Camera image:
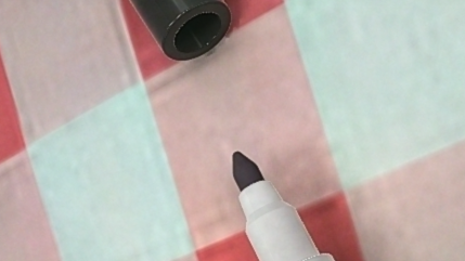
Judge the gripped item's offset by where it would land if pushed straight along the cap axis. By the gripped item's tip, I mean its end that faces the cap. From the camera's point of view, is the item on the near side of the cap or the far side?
The near side.

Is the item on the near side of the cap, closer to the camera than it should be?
Yes

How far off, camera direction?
5.4 mm too close to the camera.

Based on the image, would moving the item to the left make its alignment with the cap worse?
Yes

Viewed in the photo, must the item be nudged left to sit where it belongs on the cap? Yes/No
No

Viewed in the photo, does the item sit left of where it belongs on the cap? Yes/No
Yes

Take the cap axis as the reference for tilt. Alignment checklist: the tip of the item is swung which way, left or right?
right

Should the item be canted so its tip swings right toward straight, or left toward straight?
Left

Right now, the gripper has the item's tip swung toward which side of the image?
Right

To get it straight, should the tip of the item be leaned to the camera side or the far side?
Lean it 4° to the far side.

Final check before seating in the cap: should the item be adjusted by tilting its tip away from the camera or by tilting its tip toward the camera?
It should be adjusted by tilting its tip 4° away from the camera.

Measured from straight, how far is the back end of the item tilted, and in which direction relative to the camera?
4°, away from the camera
